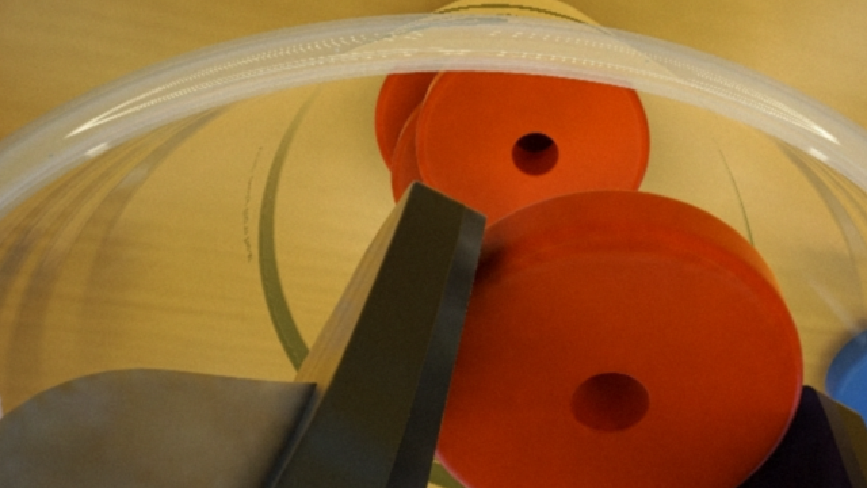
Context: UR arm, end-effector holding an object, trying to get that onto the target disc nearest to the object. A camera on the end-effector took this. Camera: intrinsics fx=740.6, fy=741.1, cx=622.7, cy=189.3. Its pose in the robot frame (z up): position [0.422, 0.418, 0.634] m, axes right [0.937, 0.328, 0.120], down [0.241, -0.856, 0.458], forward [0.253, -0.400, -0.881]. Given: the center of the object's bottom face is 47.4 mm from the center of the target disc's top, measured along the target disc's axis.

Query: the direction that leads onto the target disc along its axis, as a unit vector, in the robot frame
[0.00, 0.00, -1.00]
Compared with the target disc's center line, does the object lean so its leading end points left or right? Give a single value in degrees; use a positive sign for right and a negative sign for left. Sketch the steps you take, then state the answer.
Leading end at (606, 341)
10 mm back along its center line: (610, 410)
If it were straight, that would be at (617, 409)
The difference has a component of 6.7 px left
At about 10.62 px/mm, that's 6.7 / 10.62 = 0.6 mm
Its rear end leans asin(0.6 / 10) = 3° that way, so its leading end points right
So: +3
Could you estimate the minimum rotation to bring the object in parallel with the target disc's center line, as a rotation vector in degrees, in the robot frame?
[-1, 3, 0]
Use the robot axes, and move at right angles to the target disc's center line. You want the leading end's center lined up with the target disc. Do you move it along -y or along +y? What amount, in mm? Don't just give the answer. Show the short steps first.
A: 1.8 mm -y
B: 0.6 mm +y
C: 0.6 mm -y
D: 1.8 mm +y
Move right ≈ -6.7 mm, along [0.93, 0.37, 0.00]
Move to the far side ≈ -0.7 mm, along [0.37, -0.93, 0.00]
y: -6.7 × 0.37 + -0.7 × -0.93 = -1.8 mm
So: A
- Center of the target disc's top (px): (535, 154)
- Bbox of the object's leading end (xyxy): [425, 182, 782, 468]
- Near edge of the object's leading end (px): (595, 183)
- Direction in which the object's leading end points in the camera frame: [-0.06, -0.47, 0.88]
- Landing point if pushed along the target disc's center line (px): (577, 155)
